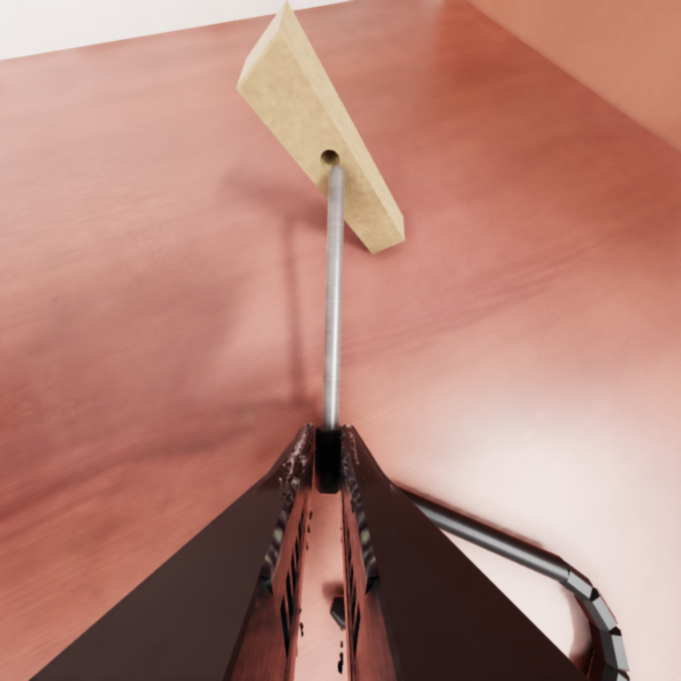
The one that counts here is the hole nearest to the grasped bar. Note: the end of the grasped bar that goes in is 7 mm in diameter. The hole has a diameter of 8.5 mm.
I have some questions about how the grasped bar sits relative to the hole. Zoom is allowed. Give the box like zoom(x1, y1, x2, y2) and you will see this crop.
zoom(260, 120, 380, 240)
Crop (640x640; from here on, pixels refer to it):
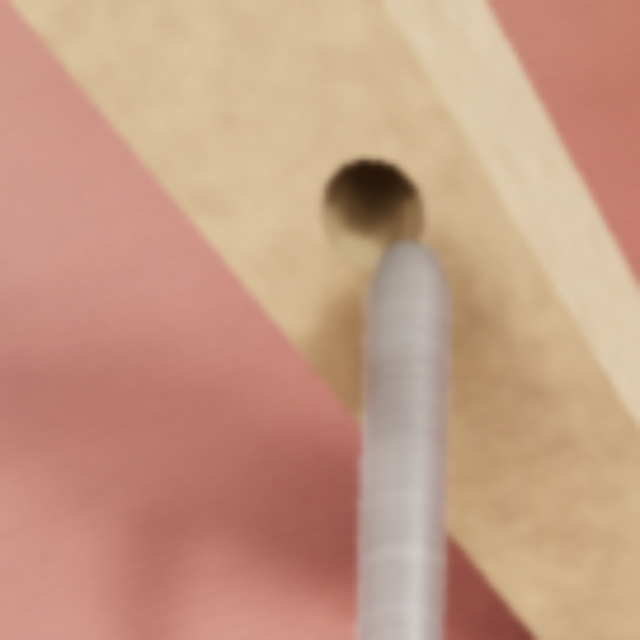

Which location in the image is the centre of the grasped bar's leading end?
(409, 264)

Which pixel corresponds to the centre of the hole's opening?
(372, 216)

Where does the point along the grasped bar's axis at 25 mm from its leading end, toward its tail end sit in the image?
(402, 559)

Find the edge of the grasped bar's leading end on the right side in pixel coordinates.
(446, 267)

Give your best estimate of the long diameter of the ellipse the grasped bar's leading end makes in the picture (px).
73 px

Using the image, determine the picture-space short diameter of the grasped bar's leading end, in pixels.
58 px

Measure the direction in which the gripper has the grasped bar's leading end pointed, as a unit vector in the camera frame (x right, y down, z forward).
[0.02, -1.00, 0.06]

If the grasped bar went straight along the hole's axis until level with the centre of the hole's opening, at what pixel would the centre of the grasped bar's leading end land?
(411, 239)

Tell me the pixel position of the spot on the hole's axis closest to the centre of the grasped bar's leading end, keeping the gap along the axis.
(370, 241)

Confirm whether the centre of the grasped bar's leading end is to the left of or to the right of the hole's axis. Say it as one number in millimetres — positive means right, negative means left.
3.3

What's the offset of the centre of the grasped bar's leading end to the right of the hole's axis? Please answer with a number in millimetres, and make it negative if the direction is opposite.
3.3

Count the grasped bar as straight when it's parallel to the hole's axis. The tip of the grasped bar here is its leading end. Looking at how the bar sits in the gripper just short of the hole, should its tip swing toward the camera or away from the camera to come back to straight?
Its tip should swing 16° away from the camera.

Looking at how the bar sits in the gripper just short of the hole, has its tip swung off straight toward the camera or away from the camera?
Its tip has swung 16° toward the camera.

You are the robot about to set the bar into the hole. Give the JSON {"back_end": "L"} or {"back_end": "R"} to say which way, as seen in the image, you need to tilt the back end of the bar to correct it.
{"back_end": "L"}

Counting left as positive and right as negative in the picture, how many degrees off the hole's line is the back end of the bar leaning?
-3°

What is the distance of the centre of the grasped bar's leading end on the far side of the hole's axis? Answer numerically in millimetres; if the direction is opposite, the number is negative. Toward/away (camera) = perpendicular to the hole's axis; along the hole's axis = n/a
1.3

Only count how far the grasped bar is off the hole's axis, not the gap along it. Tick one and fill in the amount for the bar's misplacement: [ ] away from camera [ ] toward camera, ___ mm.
Away from camera, 1.3 mm
